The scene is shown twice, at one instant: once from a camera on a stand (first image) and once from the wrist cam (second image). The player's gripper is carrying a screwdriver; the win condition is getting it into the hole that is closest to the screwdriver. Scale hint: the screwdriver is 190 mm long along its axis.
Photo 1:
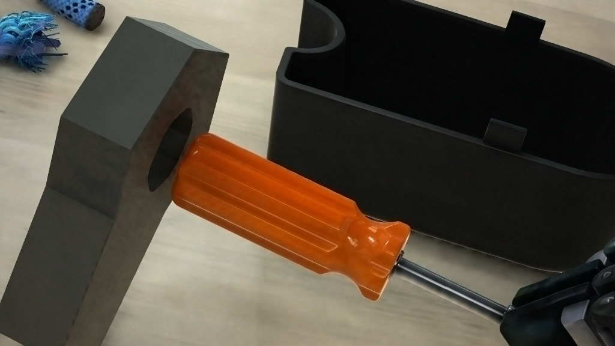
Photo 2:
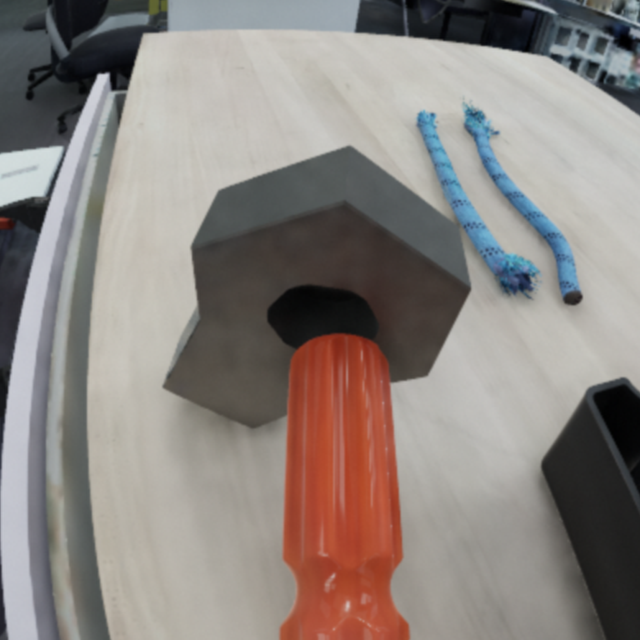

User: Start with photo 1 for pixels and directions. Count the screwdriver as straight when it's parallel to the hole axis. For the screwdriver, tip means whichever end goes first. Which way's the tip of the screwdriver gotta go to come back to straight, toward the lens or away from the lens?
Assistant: Away
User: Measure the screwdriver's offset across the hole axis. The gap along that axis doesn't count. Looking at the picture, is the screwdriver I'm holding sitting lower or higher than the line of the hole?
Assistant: lower
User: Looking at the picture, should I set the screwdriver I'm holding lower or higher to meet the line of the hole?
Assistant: higher
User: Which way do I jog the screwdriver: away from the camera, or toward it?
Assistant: toward
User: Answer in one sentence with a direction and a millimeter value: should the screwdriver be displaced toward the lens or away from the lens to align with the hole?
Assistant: It should be displaced 10.1 mm toward the lens.
